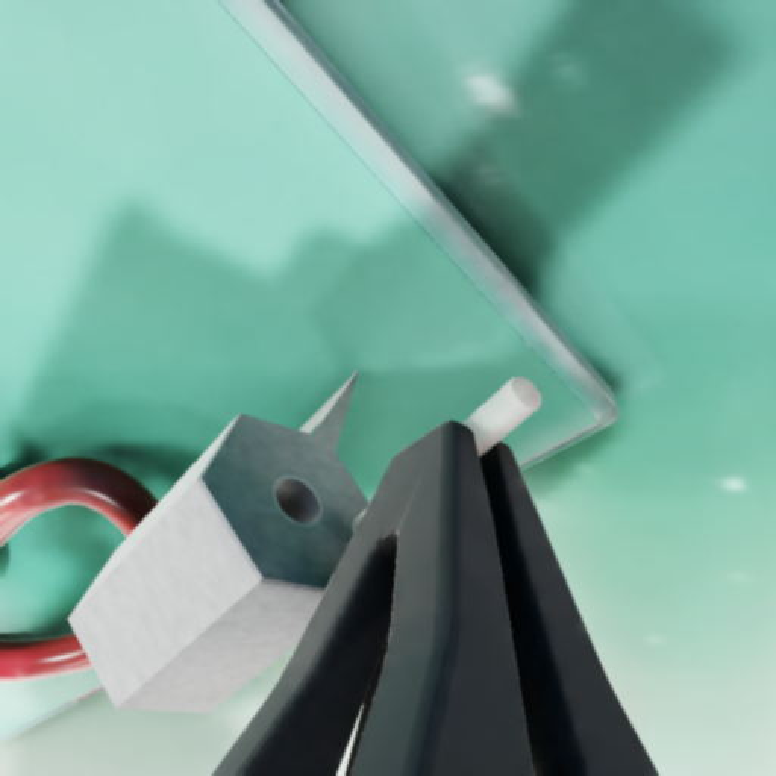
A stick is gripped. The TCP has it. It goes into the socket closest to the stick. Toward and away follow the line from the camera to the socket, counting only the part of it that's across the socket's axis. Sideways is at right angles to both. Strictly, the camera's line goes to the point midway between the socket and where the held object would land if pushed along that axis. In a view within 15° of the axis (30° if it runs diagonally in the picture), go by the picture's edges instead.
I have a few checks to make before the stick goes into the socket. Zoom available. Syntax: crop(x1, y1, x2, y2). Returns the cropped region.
crop(220, 370, 460, 610)
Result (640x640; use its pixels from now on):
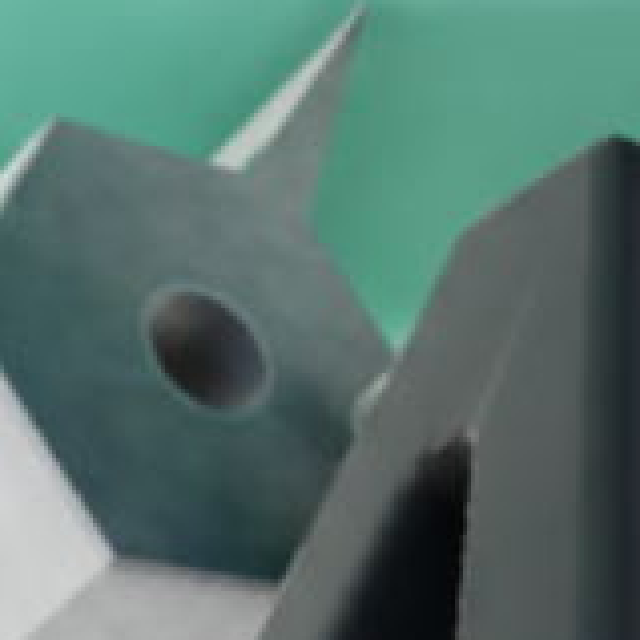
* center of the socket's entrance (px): (208, 350)
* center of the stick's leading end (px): (384, 433)
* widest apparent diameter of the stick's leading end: 86 px
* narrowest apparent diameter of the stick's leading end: 63 px
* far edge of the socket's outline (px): (243, 321)
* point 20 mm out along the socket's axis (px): (430, 140)
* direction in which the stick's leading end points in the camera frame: [-0.53, 0.55, 0.64]
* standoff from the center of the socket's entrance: 2 mm
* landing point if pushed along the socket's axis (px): (358, 455)

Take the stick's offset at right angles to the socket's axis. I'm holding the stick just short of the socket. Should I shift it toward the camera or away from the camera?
I should shift it toward the camera.

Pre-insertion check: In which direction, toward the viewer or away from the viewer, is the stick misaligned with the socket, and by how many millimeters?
Away from the viewer, 4 mm

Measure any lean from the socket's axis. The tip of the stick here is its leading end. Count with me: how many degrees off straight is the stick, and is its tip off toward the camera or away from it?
9 degrees, away from the camera.

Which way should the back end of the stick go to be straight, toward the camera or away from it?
Away from the camera, by 9°.
